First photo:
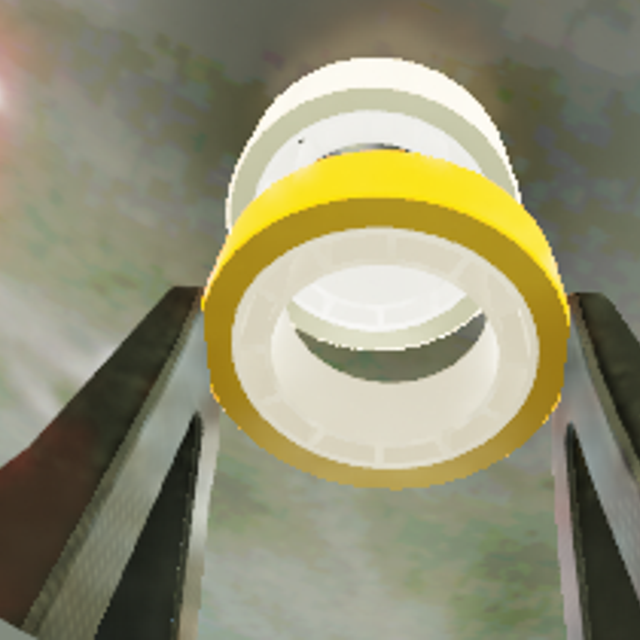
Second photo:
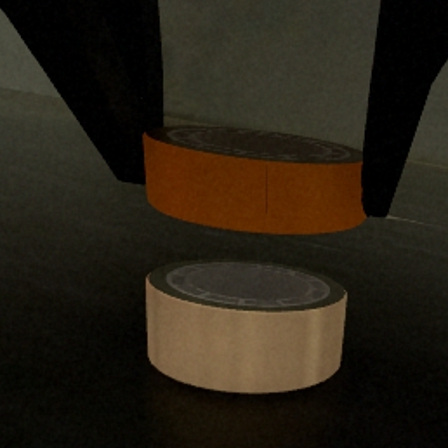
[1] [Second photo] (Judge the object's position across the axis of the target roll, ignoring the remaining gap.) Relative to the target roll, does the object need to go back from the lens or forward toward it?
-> Back from the lens, 3.6 mm.

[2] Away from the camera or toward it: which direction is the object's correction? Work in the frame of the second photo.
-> Away from the camera.

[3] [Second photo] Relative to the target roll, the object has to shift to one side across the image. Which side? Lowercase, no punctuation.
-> left

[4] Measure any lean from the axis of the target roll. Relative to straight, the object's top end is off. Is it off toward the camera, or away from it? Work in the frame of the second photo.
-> toward

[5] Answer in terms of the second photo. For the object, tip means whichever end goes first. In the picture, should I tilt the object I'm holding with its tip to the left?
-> Yes

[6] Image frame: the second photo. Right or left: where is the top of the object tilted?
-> left
